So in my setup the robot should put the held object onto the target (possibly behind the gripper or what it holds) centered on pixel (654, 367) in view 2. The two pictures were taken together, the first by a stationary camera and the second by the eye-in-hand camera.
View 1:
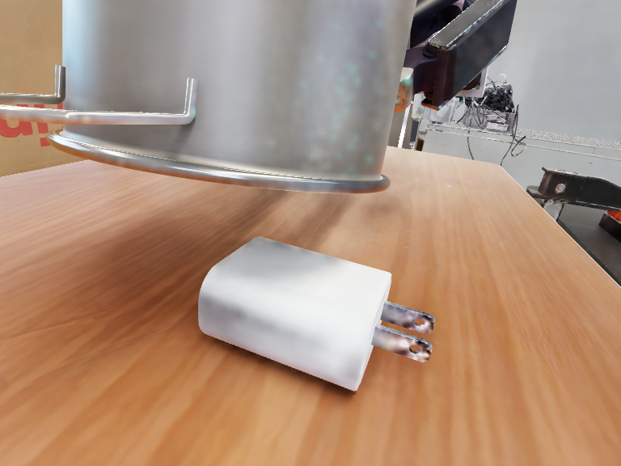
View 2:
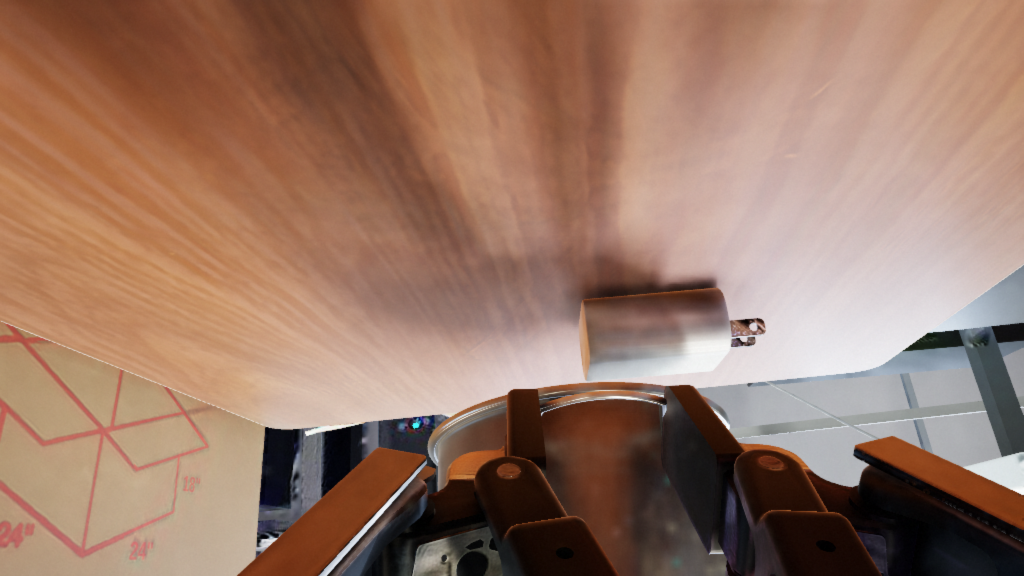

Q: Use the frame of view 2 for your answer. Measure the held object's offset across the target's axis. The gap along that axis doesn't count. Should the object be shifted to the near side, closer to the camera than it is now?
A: No
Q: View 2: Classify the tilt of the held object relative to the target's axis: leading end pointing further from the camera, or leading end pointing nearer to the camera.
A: Further
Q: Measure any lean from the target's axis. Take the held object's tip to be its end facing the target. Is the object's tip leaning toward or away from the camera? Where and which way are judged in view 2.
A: It's leaning away from the camera.
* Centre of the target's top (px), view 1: [305, 269]
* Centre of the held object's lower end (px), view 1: [237, 162]
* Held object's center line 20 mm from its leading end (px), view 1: [244, 96]
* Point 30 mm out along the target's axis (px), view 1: [317, 169]
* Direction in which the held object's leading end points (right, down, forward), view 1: [-0.15, 0.96, 0.25]
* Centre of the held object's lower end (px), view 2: [576, 440]
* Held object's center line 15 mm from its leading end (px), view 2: [581, 486]
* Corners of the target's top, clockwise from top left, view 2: [588, 361], [732, 349], [712, 373], [584, 384]
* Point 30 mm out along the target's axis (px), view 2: [667, 454]
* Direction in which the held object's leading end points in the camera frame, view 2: [-0.05, -0.86, 0.51]
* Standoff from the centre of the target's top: 24.5 mm
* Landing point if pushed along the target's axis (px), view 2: [568, 367]
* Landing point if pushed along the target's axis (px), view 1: [234, 232]
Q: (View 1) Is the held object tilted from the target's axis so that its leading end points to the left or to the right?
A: Left
